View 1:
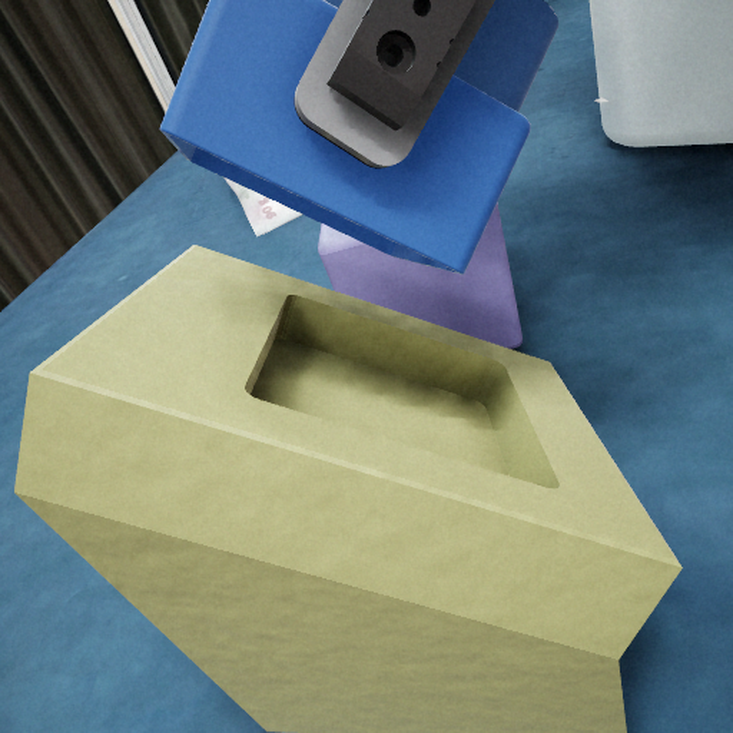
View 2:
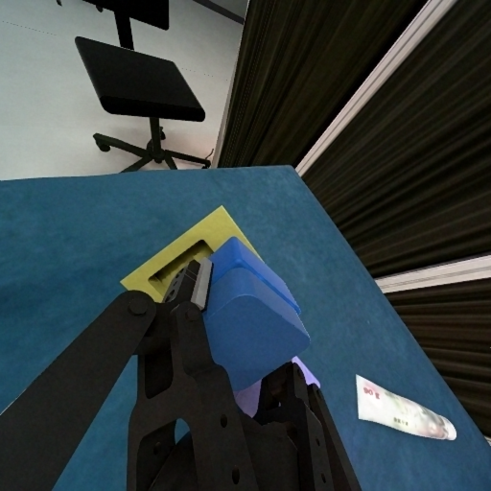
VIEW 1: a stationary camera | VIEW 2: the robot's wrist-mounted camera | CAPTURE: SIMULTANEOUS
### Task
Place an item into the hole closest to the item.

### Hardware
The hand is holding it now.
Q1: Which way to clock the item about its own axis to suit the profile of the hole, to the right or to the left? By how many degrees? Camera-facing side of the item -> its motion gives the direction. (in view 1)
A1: 8.1 deg left

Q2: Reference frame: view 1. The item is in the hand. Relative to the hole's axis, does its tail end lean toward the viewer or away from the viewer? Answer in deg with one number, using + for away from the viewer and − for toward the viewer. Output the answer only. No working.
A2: 14.5

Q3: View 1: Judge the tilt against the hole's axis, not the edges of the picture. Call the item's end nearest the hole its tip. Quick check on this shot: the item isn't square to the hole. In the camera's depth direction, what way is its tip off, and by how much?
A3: Toward the camera, 14.5°

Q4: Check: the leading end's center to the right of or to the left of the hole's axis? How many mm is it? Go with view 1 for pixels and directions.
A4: 34 mm left

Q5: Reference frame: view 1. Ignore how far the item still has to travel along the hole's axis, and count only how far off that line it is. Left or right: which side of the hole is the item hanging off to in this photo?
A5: left

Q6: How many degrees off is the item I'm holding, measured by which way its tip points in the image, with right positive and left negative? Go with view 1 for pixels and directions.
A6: -5.0°

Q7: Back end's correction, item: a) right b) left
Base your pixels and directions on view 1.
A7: b

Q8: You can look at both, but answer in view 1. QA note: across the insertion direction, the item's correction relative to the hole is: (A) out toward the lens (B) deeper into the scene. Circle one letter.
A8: A

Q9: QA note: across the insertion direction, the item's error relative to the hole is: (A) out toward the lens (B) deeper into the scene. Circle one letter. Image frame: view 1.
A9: B
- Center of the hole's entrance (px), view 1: (401, 374)
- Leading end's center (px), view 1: (306, 209)
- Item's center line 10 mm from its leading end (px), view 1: (323, 169)
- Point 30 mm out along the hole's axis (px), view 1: (448, 258)
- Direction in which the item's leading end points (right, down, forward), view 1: [-0.41, 0.90, 0.13]
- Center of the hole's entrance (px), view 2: (197, 285)
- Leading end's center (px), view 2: (232, 286)
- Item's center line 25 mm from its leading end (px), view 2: (235, 310)
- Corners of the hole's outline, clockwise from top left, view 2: (146, 279), (202, 237), (244, 289), (192, 327)
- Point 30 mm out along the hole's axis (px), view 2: (189, 301)
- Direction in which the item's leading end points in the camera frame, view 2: [-0.16, -0.43, 0.89]
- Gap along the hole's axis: 28 mm
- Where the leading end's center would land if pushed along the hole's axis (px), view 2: (232, 273)
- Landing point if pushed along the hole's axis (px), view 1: (275, 315)
